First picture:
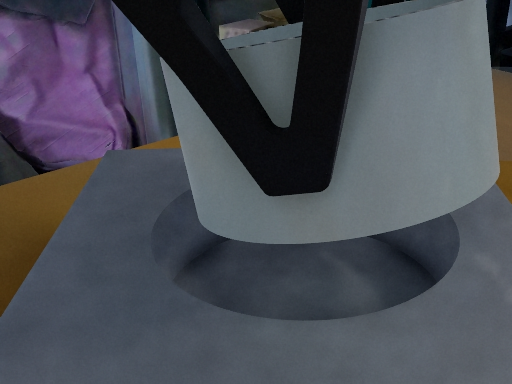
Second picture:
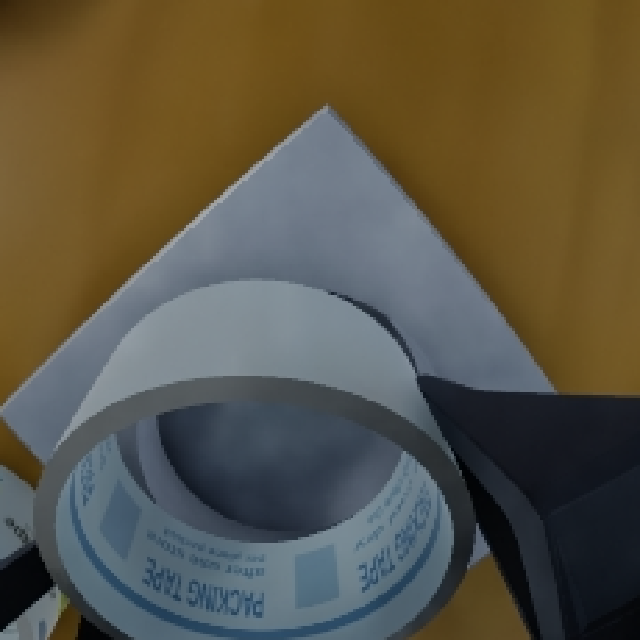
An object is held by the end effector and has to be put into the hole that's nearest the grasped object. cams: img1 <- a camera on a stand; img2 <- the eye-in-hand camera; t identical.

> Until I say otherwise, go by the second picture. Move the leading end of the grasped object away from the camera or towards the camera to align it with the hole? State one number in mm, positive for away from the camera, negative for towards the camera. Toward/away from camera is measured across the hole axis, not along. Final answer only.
7.5

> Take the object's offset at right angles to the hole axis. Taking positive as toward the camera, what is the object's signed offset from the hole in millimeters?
+7.5 mm

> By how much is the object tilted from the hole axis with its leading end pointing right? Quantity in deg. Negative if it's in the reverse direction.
1

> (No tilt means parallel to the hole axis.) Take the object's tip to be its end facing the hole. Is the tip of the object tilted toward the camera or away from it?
toward

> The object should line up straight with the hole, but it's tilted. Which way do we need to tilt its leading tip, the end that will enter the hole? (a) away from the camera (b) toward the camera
a

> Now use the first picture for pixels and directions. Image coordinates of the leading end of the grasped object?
(341, 182)

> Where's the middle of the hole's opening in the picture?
(302, 224)

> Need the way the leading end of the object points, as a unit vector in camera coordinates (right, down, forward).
[0.20, 0.94, 0.29]

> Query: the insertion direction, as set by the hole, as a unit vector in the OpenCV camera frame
[0.04, 0.89, 0.45]

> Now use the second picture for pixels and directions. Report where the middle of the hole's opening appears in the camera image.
(294, 446)

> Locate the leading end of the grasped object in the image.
(259, 438)

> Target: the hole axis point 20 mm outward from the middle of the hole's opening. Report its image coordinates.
(297, 477)

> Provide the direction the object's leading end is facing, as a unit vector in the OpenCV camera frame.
[0.02, -0.34, 0.94]

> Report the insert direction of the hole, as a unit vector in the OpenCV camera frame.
[0.00, -0.11, 0.99]

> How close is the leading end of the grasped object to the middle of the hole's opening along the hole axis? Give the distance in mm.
12.1 mm

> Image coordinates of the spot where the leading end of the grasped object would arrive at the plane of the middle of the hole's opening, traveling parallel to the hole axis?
(260, 422)

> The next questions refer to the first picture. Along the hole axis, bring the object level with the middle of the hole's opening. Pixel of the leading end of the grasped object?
(340, 219)

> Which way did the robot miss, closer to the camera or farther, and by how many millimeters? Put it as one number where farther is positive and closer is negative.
+3.2 mm

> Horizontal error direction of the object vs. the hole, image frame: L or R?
R
